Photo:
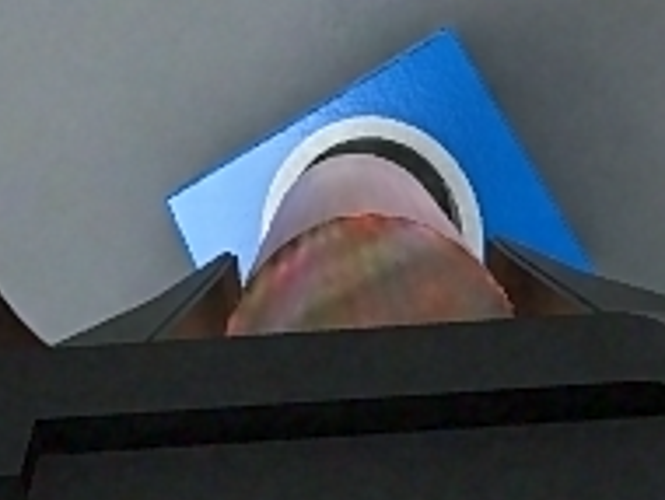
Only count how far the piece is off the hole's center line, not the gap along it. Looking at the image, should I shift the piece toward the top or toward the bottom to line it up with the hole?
Shift it toward the top of the image.
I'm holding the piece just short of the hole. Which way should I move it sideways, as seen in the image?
Right.
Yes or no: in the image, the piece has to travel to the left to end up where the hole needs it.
No
